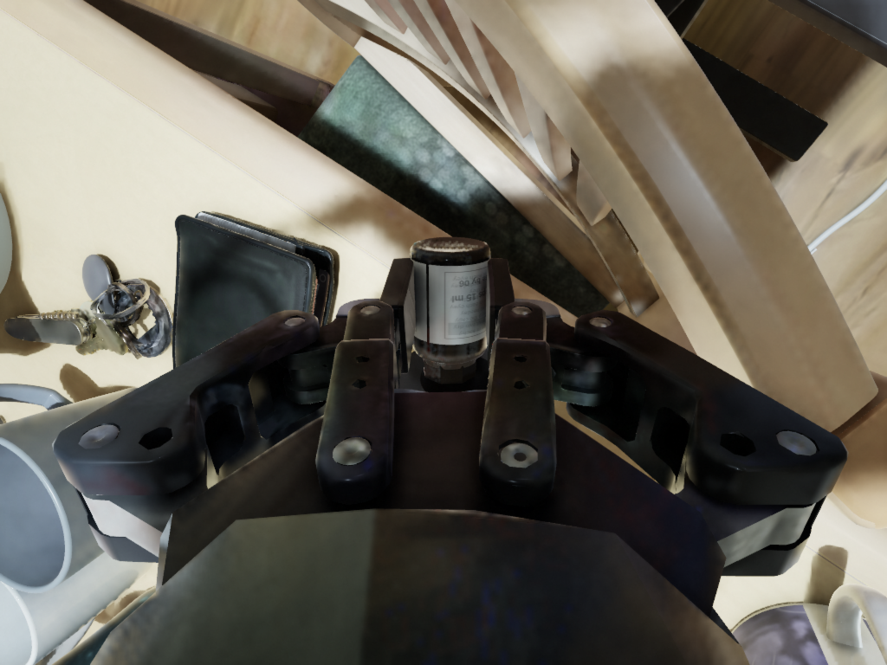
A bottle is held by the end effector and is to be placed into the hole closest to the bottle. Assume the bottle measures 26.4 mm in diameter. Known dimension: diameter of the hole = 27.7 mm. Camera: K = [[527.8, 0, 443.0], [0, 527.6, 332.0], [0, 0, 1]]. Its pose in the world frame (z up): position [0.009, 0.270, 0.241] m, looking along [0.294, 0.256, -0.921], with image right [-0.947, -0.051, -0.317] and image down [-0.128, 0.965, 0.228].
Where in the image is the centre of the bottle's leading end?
[449, 371]
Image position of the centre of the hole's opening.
[458, 376]
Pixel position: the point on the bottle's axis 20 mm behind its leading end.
[449, 319]
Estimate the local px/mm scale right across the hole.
2.8
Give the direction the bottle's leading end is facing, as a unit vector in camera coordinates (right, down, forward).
[0.00, 0.93, 0.38]
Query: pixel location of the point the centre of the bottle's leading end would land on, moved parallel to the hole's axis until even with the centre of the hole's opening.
[449, 377]
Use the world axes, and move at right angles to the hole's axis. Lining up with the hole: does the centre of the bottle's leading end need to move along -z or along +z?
-z
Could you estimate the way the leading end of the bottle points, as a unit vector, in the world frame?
[-0.01, 0.99, -0.14]
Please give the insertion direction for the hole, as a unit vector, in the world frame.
[0.00, 0.94, -0.34]
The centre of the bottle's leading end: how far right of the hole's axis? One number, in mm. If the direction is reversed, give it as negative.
-3
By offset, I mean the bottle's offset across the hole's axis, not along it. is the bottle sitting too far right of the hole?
no
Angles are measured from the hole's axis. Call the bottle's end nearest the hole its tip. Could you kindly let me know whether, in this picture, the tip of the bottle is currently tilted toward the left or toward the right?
The tip is tilted toward the left.
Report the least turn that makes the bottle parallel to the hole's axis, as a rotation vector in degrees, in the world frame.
[-12, 0, 0]
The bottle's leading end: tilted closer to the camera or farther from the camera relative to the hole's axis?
Closer
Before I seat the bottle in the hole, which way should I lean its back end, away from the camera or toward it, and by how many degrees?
Toward the camera, by 12 degrees.
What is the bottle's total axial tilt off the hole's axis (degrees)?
12
